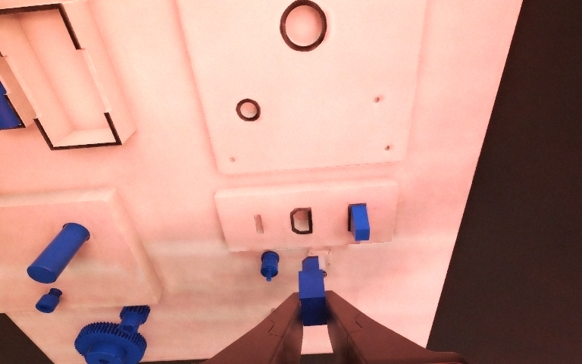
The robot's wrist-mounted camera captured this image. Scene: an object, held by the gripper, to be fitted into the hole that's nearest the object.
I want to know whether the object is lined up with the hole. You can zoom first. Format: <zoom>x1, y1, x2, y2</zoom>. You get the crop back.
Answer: <zoom>230, 160, 400, 330</zoom>
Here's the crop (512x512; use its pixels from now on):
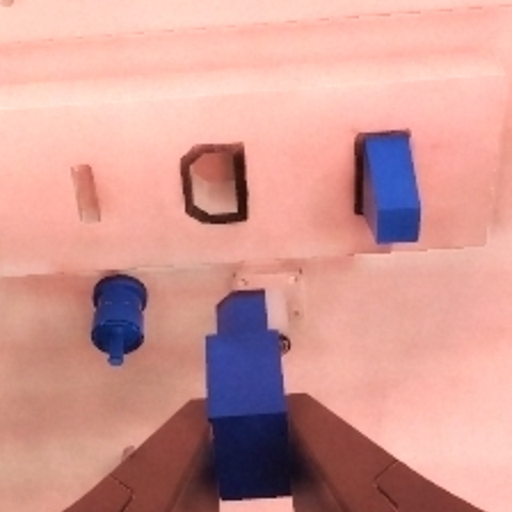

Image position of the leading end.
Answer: (243, 325)

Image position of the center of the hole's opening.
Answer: (213, 185)

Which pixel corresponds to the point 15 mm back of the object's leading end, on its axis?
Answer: (248, 394)

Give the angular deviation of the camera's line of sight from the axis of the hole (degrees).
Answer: 40.9

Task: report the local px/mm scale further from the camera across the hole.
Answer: 3.4

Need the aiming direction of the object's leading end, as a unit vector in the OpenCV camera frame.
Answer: [0.00, -0.54, 0.84]

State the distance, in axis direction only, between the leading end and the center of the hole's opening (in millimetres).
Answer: 45.6

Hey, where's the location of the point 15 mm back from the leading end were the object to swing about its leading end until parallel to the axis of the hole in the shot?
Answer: (248, 396)

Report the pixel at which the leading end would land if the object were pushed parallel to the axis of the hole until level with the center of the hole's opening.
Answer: (232, 162)

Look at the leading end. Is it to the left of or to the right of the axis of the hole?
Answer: Right

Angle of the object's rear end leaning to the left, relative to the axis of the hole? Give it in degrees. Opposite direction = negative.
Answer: 0.1

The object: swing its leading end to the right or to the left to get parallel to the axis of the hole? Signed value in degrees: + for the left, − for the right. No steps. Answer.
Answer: 0.1

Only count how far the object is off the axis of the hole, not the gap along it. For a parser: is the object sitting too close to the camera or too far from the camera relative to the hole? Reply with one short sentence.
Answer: It is too close to the camera.

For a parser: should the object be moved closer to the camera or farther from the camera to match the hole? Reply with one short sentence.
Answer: It should be moved farther from the camera.
